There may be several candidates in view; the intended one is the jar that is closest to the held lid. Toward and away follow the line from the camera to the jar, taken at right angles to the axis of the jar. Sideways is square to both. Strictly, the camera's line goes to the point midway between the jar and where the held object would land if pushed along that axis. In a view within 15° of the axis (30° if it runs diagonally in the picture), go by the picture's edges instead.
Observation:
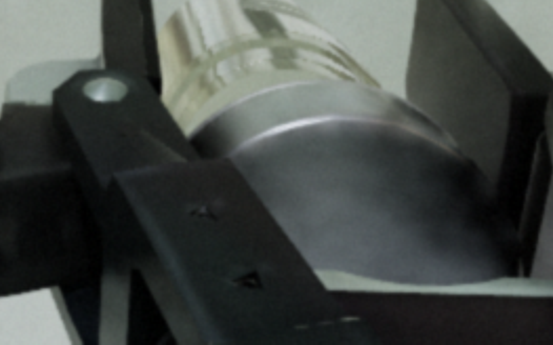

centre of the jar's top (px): (285, 179)
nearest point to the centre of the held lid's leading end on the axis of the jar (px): (314, 246)
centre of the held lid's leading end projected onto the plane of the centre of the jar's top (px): (284, 176)
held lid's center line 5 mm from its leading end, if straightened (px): (319, 256)
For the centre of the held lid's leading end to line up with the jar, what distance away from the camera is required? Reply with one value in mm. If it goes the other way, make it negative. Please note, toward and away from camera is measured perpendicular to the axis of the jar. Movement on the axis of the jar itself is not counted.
0.6
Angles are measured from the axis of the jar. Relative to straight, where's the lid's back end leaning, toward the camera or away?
It's leaning away from the camera.
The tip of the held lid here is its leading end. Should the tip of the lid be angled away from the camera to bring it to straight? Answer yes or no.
yes
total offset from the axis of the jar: 0.6 mm
